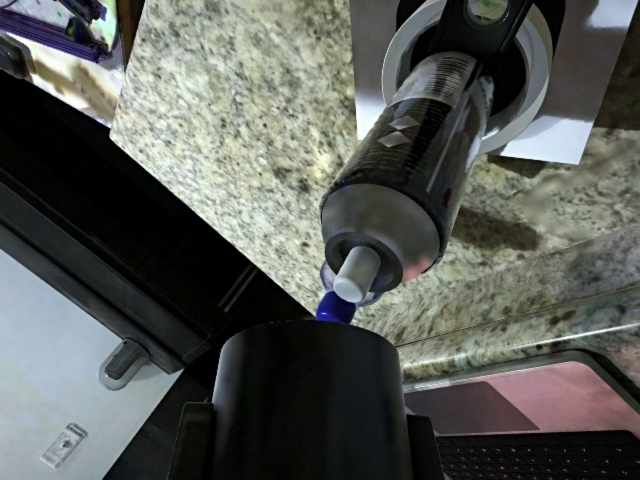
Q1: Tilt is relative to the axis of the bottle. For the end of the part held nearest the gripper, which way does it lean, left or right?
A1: right
